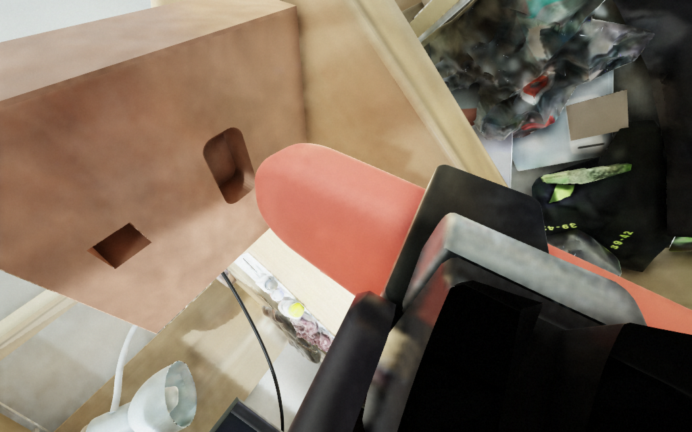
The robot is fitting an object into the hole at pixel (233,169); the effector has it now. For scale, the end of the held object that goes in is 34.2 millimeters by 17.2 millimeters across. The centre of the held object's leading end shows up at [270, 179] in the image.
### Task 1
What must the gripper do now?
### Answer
Roll the object 11 degrees counterclockwise, as seen from its tail end. Move the object 3.8 mm down in the image and 17.1 mm farther from the camera. Then push it straight in.

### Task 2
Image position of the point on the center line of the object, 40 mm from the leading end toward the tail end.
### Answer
[378, 243]

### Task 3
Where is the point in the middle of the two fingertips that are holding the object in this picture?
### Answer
[438, 250]

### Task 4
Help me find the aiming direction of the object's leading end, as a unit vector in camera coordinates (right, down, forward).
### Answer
[-0.83, -0.48, 0.28]

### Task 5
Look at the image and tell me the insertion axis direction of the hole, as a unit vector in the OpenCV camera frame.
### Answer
[-0.83, -0.48, 0.29]

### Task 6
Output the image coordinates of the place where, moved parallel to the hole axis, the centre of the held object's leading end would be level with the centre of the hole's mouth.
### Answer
[208, 142]
